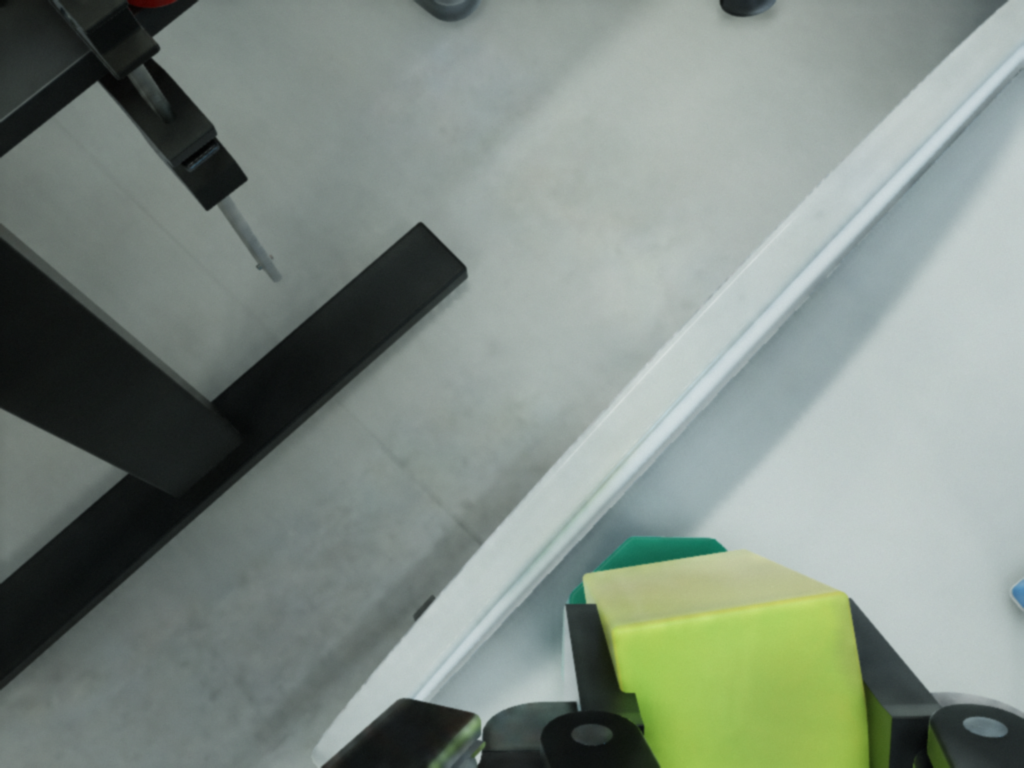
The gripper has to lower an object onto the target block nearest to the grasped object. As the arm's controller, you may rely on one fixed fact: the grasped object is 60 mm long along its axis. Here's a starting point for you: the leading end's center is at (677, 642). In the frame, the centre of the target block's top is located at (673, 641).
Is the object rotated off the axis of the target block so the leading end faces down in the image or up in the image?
up
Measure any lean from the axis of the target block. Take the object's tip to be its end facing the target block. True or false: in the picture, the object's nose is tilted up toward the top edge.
True
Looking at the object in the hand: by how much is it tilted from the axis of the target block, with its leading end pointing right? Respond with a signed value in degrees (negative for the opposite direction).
-1
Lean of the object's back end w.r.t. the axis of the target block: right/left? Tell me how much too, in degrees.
right, 1 deg
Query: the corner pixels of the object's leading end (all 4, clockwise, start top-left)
(581, 573), (747, 547), (774, 711), (607, 738)
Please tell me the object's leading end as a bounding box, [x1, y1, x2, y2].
[581, 547, 774, 738]
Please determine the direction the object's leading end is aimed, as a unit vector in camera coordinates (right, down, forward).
[0.00, 0.06, 1.00]
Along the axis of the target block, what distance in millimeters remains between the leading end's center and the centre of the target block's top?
Unclear when looking along the axis: about 0 to 8 mm. A side view would settle it.
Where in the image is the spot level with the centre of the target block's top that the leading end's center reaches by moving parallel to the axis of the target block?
(674, 643)
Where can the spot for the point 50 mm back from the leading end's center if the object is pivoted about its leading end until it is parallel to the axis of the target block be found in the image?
(725, 631)
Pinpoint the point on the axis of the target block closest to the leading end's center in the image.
(676, 640)
